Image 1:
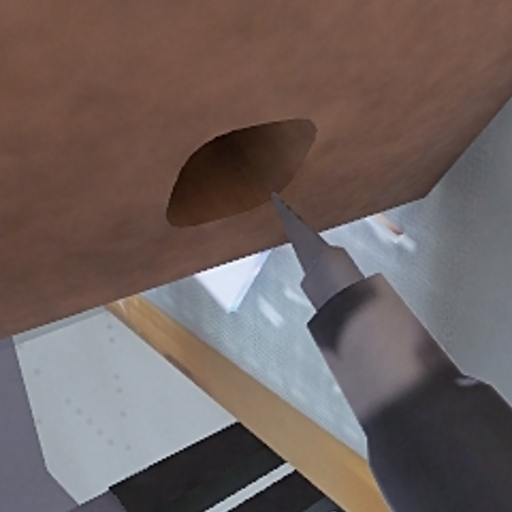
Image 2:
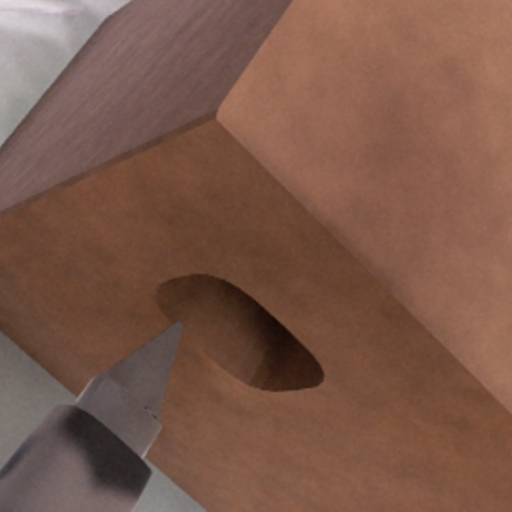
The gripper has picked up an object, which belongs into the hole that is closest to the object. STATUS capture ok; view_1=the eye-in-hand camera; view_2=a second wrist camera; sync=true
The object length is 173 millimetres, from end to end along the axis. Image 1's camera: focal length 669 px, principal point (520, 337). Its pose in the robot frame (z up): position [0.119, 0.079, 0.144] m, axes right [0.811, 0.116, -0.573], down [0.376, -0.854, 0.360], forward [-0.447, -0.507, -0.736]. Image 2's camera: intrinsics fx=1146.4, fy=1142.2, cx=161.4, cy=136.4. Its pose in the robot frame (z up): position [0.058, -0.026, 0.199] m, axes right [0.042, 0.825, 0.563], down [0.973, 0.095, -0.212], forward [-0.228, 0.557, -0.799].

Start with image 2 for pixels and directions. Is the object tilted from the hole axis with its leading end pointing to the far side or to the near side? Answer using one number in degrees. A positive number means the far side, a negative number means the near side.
-0.8
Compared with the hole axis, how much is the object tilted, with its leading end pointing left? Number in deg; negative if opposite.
-1.5
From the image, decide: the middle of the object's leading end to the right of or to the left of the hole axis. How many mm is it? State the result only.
Left, 5.9 mm
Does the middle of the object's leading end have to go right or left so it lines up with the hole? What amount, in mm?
Right, 5.9 mm
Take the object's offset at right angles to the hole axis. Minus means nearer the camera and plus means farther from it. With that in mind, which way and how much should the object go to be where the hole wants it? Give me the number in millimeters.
-2.6 mm
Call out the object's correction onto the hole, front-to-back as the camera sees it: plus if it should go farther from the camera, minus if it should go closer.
-2.6 mm
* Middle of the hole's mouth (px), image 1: (242, 175)
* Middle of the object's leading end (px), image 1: (272, 194)
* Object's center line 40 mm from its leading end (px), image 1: (450, 458)
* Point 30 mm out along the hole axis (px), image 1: (384, 391)
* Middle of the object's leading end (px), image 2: (180, 322)
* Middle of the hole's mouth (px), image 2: (236, 335)
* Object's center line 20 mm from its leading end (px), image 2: (79, 473)
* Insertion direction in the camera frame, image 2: [0.49, -0.69, 0.53]
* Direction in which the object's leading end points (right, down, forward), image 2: [0.52, -0.68, 0.51]
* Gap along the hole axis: 1.1 mm
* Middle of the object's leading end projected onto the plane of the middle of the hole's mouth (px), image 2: (184, 315)
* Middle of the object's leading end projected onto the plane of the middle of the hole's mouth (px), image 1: (267, 186)
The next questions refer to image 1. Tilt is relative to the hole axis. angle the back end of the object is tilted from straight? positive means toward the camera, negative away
-1.6°
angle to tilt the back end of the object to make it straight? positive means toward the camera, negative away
+1.6°
